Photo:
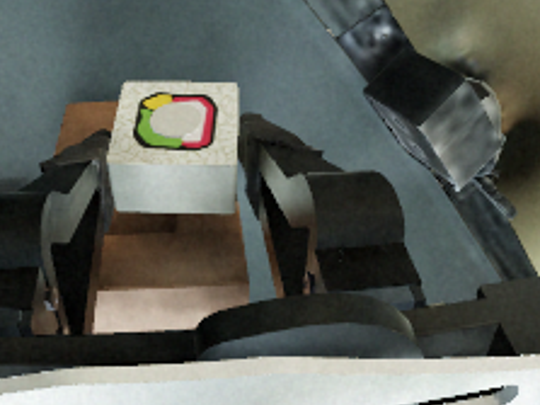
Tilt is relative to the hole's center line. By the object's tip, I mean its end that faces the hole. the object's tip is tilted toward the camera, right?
no
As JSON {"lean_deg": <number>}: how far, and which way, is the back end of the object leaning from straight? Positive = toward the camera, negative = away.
{"lean_deg": 8}
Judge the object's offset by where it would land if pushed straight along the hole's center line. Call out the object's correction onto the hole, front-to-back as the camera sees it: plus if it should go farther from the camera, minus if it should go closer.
+6.4 mm
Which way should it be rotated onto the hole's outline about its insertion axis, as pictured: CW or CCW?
CCW
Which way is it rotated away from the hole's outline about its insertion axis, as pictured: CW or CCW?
CW
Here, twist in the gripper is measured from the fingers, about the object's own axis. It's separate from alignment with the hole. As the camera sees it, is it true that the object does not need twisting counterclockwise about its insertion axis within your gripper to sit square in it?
No
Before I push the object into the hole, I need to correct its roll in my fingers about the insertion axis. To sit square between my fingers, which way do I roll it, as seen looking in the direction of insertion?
Counterclockwise
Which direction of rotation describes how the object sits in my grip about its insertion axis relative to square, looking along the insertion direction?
Clockwise
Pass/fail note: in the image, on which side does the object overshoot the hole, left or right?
Right
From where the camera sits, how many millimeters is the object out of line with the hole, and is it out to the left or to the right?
20.0 mm, to the right
